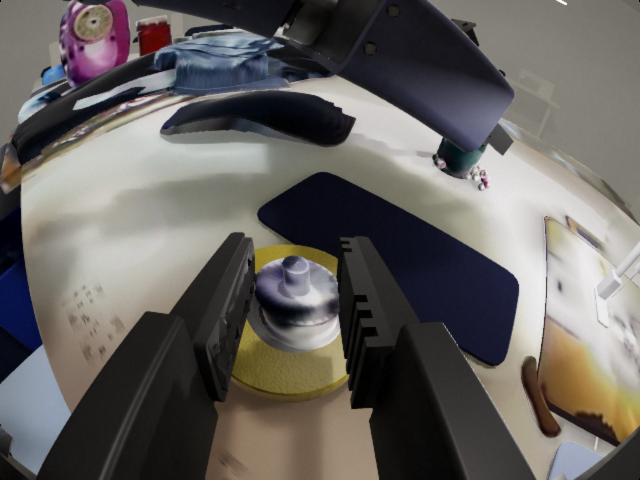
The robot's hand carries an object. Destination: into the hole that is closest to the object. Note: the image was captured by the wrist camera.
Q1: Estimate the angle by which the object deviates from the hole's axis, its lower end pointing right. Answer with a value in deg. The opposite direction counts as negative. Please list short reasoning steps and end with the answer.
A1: Lower end at (299, 312)
10 mm back along its center line: (299, 286)
If it were straight, that would be at (301, 292)
The difference has a component of 2.3 px left
At about 4.15 px/mm, that's 2.3 / 4.15 = 0.6 mm
Its top leans asin(0.6 / 10) = 3° that way, so its lower end points right
=> +3
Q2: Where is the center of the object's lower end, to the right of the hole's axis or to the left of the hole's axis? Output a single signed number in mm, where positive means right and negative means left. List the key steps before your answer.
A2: Lower end at (299, 312), hole at (288, 308)
Gap along the axis ≈ 23.3 mm
Pushed straight in, it lands at (296, 345)
Its miss has a component of 9.6 px right
Scale that way ≈ 2.84 px/mm
Offset = 9.6 / 2.84 = 3.4 mm
=> +3.4
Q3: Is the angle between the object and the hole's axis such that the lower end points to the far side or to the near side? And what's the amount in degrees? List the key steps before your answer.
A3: If it were straight, the object would be seen about 29° from end-on
It's seen about 40° from end-on
Its top leans 40 - 29 = 11° to the far side, so its lower end points to the near side
=> near side, 11°
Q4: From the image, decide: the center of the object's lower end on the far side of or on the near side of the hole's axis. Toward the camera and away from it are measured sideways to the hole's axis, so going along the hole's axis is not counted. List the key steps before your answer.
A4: Lower end at (299, 312), hole at (288, 308)
Gap along the axis ≈ 23.3 mm
Pushed straight in, it lands at (296, 345)
Its miss has a component of 36.8 px to the near side
Scale that way ≈ 2.5 px/mm
Offset = 36.8 / 2.5 = 14.7 mm
=> near side
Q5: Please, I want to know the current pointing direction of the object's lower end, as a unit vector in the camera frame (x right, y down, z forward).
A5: [-0.04, 0.82, 0.57]
